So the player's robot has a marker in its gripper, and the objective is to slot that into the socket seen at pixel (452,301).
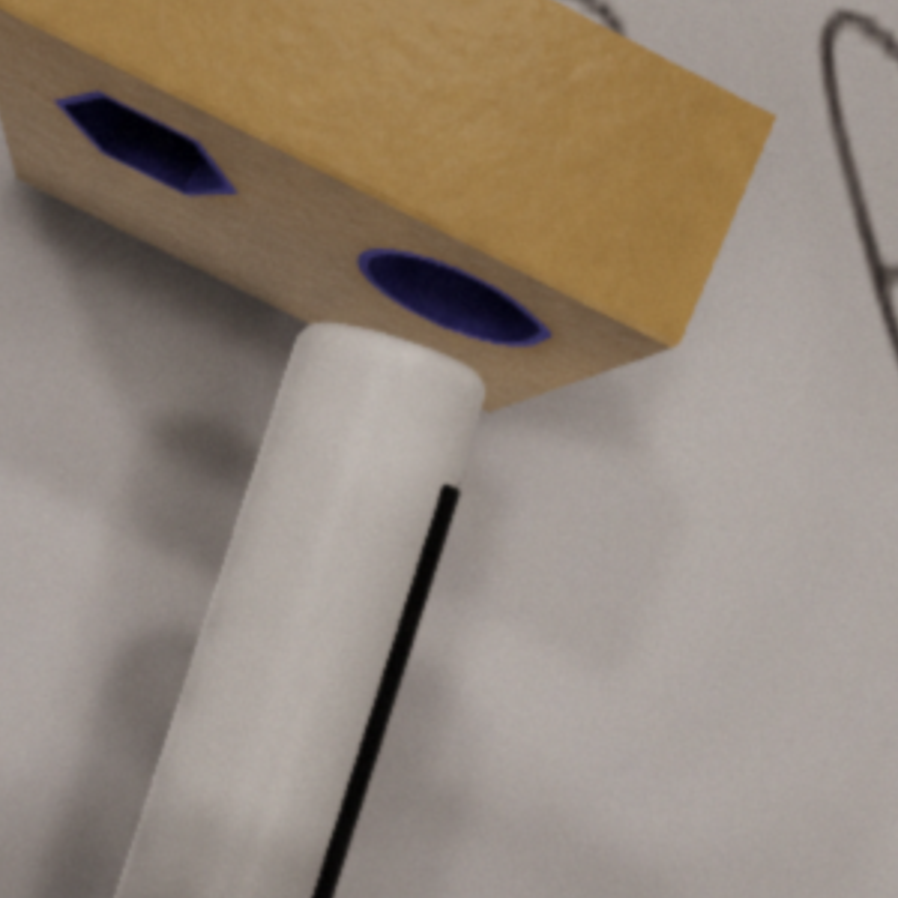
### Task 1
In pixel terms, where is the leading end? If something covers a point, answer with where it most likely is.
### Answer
[395, 348]

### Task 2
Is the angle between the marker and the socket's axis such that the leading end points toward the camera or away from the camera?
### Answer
toward

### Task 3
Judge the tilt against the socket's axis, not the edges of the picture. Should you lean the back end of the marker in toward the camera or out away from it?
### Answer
toward

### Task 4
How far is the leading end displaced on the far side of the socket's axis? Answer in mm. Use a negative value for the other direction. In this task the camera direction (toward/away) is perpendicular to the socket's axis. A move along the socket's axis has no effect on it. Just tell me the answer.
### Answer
-19.0

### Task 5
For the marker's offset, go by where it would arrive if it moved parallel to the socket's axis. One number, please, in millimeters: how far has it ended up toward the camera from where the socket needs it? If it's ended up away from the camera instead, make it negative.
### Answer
+19.0 mm

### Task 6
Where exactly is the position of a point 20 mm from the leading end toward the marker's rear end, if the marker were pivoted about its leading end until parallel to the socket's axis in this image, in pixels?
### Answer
[298, 557]

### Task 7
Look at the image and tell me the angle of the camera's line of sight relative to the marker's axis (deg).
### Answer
82°

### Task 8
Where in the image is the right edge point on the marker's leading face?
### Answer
[489, 377]

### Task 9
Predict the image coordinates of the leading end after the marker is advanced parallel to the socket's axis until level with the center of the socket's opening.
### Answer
[450, 230]

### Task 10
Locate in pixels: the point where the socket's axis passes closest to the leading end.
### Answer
[405, 402]

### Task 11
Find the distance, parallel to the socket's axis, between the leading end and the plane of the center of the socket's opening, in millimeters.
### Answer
11.9 mm

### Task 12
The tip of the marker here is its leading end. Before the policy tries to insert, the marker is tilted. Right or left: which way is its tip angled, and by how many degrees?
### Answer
Left, 7 degrees

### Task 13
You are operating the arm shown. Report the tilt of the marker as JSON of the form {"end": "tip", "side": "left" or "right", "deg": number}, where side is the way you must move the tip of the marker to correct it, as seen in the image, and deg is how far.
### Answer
{"end": "tip", "side": "right", "deg": 7}

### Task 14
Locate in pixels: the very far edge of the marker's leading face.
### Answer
[390, 360]

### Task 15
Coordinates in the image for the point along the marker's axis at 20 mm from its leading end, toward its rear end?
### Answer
[325, 568]
